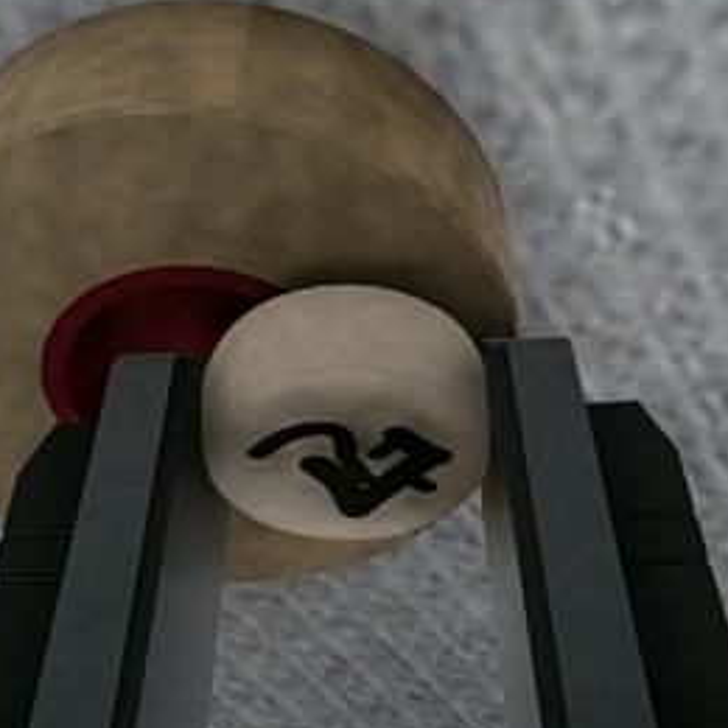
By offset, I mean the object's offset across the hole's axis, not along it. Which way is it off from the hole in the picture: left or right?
Right
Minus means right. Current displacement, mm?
-13.2 mm
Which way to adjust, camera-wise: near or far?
Far.
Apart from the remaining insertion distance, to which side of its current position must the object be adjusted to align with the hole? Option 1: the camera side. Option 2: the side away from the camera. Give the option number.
2
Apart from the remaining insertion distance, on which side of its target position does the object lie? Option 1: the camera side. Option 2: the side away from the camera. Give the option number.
1
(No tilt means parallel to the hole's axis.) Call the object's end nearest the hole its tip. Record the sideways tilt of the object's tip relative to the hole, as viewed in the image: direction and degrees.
Left, 2°
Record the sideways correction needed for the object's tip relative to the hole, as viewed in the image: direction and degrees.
Right, 2°
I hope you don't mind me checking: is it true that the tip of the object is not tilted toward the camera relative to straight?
No
